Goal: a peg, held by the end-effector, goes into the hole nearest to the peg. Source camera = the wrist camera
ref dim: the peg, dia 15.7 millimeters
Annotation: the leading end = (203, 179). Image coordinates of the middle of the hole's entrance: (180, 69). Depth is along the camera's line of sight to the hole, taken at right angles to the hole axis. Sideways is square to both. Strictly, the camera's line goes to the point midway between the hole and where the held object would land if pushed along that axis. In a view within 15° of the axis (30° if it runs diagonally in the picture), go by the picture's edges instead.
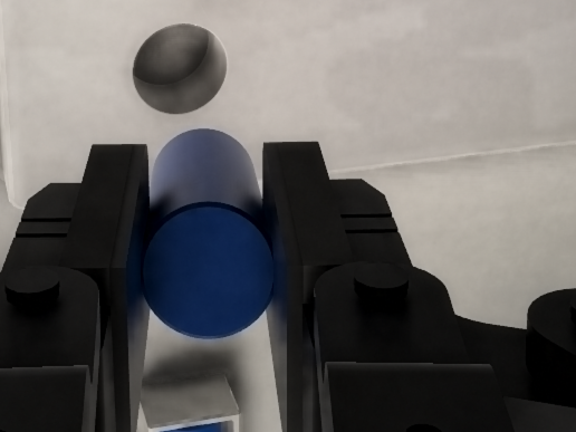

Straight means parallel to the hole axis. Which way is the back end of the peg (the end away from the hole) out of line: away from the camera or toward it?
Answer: Toward it
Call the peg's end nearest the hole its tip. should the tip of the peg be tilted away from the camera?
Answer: no
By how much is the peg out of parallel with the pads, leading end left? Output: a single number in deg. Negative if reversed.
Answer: 1
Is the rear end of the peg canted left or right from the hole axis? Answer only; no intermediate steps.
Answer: Left
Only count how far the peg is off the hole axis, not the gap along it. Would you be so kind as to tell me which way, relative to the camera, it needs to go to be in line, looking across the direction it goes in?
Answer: Toward the camera
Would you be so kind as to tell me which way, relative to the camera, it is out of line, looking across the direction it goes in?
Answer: Away from the camera
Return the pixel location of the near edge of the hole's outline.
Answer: (158, 30)
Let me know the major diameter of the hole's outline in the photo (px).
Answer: 96
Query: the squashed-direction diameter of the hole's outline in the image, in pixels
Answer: 86
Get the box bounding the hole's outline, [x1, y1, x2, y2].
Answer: [133, 24, 226, 113]
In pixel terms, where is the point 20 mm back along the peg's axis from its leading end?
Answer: (205, 210)
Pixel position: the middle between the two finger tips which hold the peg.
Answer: (206, 239)
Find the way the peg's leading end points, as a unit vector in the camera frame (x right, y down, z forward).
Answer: [0.00, -0.04, 1.00]
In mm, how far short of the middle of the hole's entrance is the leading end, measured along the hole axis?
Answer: 33.7 mm
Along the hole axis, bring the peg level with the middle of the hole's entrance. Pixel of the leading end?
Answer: (158, 94)
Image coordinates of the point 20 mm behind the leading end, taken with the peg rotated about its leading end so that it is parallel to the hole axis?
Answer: (237, 244)
